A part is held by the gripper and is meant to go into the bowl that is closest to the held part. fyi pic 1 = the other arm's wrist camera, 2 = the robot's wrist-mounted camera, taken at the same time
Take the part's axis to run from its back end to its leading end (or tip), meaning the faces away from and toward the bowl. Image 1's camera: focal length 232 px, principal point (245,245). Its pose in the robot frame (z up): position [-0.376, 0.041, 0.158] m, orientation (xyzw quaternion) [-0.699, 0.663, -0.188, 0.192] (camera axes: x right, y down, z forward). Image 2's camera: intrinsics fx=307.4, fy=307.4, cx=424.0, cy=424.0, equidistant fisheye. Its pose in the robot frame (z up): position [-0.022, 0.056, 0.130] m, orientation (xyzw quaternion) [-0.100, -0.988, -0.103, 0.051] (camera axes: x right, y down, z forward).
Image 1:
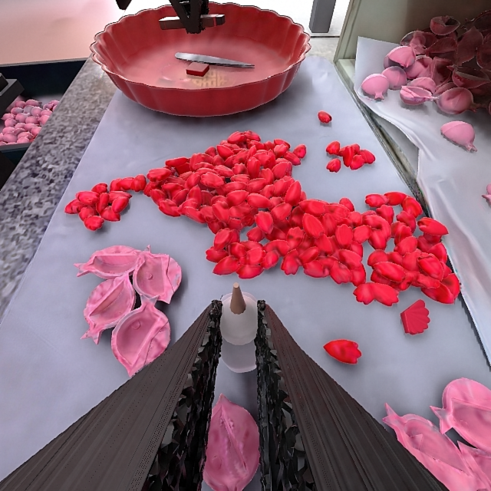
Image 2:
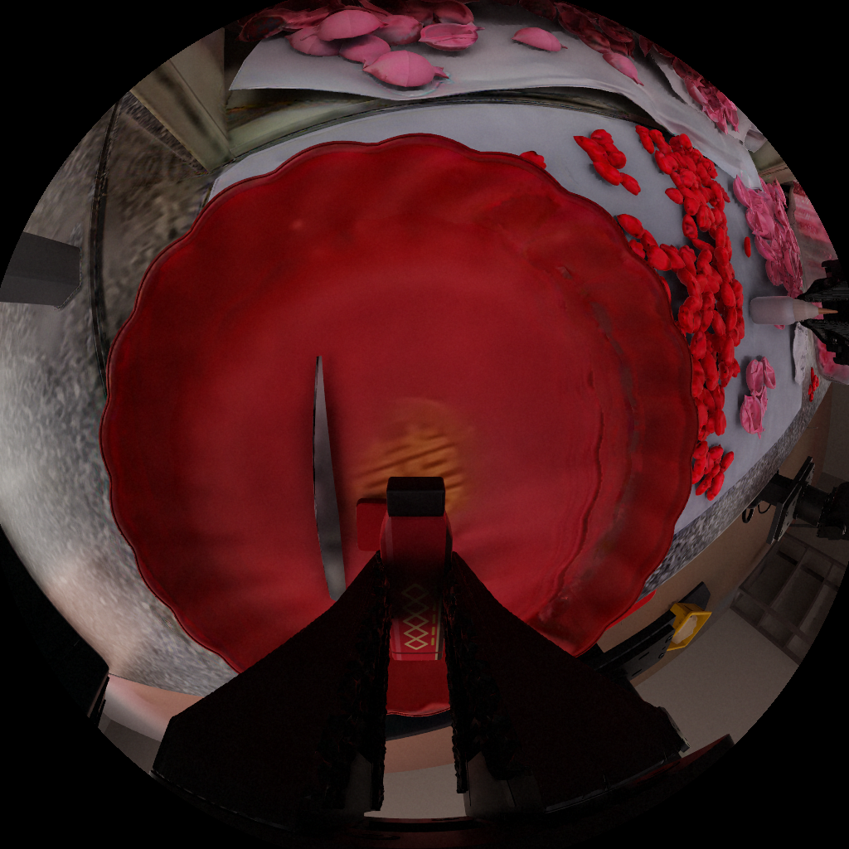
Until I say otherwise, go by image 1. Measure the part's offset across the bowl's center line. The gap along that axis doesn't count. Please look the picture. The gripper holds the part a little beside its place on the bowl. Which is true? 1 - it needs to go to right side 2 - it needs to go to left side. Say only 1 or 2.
1
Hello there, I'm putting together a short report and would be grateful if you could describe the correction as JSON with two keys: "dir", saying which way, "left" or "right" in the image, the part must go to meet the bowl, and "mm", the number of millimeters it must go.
{"dir": "right", "mm": 10.5}
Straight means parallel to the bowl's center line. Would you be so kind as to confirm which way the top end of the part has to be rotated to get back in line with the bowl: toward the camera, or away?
Toward
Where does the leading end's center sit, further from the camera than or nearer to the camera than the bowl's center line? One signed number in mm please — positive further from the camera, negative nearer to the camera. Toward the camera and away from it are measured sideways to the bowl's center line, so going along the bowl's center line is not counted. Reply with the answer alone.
+7.8
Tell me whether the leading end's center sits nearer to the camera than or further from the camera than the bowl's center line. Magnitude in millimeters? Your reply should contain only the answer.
7.8 mm further
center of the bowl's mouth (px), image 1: (203,36)
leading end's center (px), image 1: (193,26)
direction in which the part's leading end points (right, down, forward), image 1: [0.08, 0.61, 0.78]
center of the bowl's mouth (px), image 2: (424,536)
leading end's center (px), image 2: (416,581)
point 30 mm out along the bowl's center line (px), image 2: (440,603)
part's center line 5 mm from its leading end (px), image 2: (416,593)
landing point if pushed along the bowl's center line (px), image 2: (414,569)
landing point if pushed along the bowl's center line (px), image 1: (194,34)
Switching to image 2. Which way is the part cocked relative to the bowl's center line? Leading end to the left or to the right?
right
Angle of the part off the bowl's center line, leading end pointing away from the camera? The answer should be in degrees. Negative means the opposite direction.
-6
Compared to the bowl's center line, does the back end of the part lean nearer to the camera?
no
